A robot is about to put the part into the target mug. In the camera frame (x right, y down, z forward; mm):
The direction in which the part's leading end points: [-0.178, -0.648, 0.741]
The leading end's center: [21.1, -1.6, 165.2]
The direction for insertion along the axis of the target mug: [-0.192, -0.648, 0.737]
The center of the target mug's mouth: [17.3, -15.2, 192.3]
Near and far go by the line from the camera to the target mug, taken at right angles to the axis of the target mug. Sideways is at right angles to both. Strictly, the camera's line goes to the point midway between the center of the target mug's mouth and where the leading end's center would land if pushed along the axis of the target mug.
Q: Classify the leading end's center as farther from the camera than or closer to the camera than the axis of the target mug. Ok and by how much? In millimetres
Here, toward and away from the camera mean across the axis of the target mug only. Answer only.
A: 7.8 mm closer

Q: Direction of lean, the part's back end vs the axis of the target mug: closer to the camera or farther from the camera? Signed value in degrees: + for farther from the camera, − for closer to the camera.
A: 0

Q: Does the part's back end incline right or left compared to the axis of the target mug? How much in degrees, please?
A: 1 degree left
